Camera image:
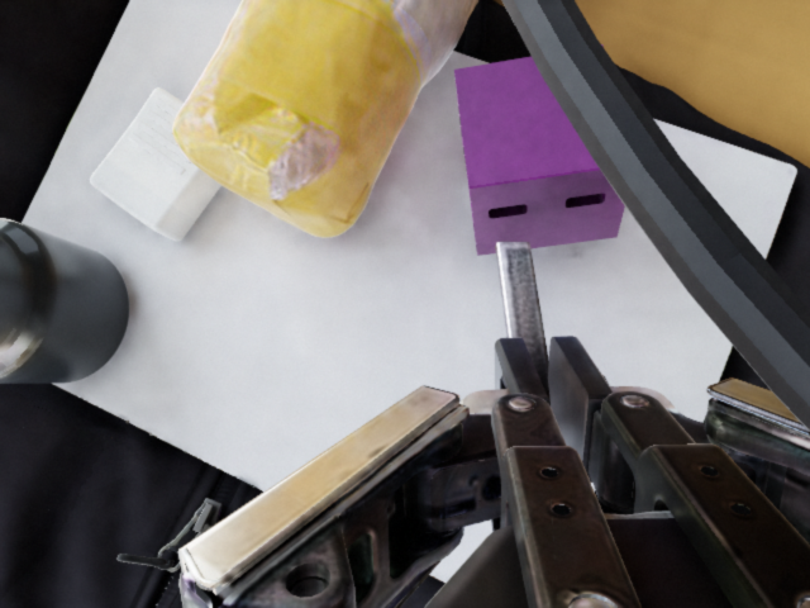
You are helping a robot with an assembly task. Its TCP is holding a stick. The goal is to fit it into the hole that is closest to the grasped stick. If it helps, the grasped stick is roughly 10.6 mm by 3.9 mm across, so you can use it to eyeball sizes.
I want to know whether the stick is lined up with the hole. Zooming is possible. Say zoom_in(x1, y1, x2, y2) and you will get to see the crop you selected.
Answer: zoom_in(420, 150, 620, 350)
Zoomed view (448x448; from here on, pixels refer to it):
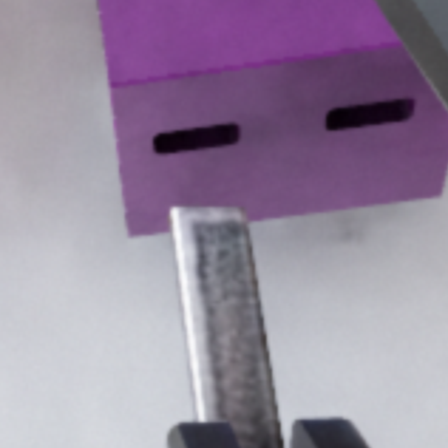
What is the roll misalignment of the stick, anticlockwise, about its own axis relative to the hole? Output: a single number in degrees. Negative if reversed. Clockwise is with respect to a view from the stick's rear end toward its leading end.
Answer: -12.6
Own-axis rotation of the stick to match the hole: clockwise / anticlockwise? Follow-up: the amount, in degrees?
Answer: anticlockwise, 12.6 degrees
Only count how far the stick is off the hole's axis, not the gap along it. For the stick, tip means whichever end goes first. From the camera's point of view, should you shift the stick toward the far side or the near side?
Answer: The near side
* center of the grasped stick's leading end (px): [206, 210]
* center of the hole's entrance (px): [196, 139]
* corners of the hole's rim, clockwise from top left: [152, 134], [239, 121], [239, 143], [154, 155]
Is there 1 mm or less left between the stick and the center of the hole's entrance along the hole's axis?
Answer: no
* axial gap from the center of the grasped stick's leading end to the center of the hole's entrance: 10.7 mm
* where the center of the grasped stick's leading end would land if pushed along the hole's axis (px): [196, 147]
